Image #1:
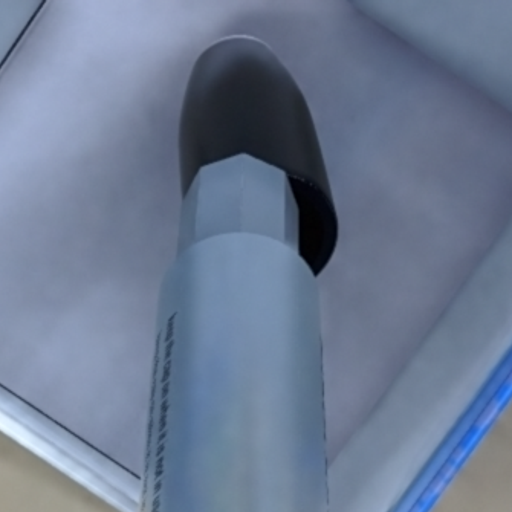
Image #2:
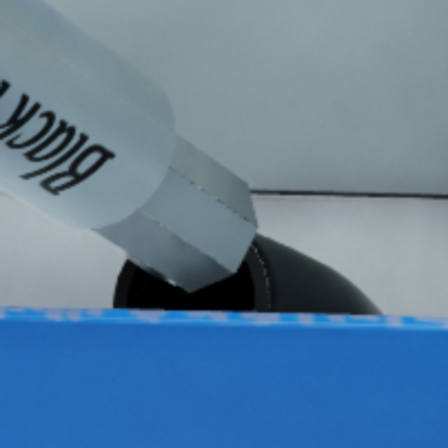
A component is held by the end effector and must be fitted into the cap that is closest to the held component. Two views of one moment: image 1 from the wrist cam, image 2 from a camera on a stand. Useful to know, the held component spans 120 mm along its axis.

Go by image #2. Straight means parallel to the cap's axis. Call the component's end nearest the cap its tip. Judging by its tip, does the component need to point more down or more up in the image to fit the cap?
up
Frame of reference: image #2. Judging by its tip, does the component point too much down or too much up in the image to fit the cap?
down
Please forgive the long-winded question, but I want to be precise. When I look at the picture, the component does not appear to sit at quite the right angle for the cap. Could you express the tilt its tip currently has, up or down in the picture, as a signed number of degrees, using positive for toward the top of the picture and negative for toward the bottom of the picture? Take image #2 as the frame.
-6.0°
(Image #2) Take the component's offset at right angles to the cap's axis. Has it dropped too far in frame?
No
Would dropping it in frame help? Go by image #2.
Yes
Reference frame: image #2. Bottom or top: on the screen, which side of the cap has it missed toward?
top
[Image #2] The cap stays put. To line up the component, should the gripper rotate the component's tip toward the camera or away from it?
Rotate the tip 3.4° away from the camera.
